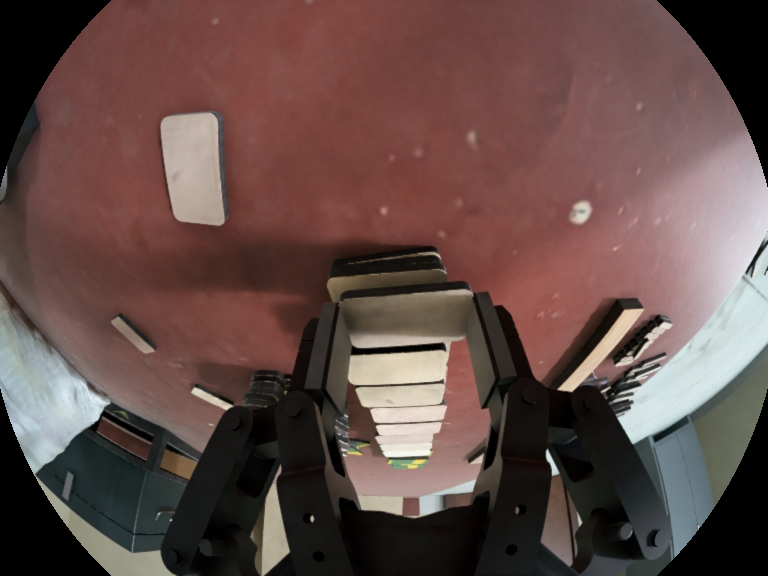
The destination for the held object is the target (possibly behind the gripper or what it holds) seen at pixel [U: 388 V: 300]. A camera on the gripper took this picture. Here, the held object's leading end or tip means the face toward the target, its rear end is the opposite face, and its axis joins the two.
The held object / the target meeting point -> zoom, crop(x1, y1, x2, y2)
crop(210, 160, 510, 460)
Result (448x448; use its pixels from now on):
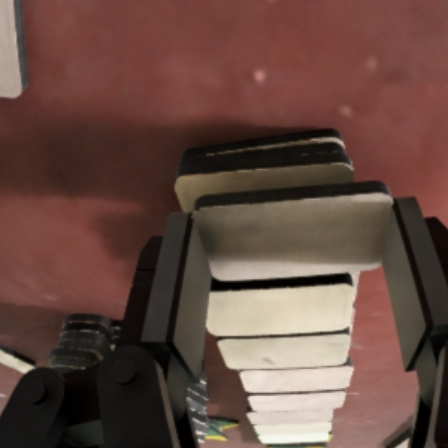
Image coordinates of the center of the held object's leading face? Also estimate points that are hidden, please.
(294, 228)
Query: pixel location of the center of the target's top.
(267, 209)
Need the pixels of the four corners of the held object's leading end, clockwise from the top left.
(190, 195), (390, 178), (380, 255), (214, 268)
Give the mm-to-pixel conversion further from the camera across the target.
2.5
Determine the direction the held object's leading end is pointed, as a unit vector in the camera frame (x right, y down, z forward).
[0.02, -0.66, 0.75]
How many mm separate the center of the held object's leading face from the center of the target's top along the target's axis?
9.3 mm
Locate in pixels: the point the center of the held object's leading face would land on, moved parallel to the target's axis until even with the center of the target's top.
(292, 203)
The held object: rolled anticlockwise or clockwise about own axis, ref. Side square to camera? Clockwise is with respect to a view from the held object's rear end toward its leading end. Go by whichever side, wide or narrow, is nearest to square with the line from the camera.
anticlockwise
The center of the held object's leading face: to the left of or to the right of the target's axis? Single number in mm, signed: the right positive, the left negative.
7.1
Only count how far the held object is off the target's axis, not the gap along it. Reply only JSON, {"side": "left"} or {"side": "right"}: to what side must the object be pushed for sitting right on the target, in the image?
{"side": "left"}
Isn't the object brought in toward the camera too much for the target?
Yes
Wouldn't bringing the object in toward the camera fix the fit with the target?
No
